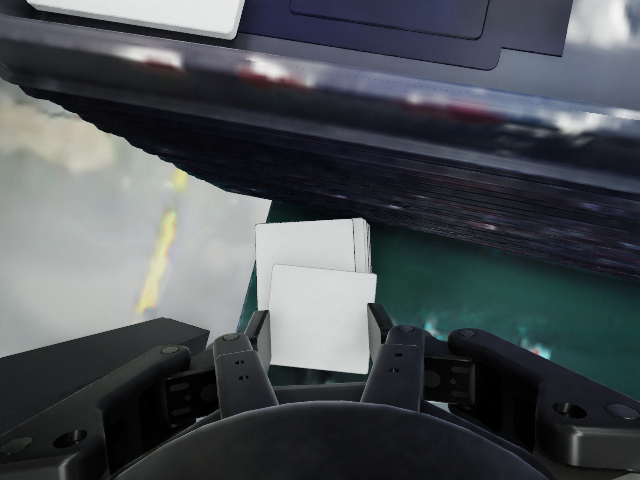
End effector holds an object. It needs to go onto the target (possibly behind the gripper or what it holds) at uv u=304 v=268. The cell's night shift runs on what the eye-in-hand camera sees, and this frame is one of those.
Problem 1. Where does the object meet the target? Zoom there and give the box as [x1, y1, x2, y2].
[170, 140, 510, 480]
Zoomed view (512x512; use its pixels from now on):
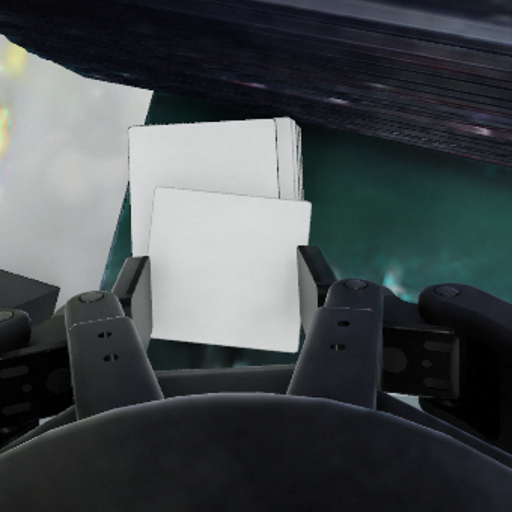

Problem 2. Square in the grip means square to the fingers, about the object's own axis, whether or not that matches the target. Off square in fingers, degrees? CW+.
+9°

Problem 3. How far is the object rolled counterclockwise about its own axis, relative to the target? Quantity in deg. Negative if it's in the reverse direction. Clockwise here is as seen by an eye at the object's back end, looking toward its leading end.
-8

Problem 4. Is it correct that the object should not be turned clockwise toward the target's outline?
Yes

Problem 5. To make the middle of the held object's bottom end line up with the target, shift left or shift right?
left

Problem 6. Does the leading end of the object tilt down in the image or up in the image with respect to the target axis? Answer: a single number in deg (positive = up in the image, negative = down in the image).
1

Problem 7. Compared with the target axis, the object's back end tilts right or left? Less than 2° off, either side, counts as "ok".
right

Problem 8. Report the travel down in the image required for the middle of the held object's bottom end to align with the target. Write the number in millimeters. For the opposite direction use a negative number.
-22.5

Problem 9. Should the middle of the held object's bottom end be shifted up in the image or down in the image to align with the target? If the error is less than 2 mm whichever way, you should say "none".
up

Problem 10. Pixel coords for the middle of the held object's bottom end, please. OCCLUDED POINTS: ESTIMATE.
(225, 267)

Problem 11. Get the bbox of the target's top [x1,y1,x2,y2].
[126, 116, 283, 268]

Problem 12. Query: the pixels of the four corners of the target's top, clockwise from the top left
(126, 125), (276, 116), (283, 264), (131, 268)

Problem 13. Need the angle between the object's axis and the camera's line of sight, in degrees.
9

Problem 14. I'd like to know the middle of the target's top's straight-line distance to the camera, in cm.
18.2 cm

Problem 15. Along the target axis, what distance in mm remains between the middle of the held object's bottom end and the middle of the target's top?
Unclear when looking along the axis: probably 0 to 17 mm. A side view would settle it.

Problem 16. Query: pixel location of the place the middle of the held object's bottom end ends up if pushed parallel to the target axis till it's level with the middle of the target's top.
(227, 266)

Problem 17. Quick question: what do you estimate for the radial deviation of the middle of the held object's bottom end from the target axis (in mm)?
23.8
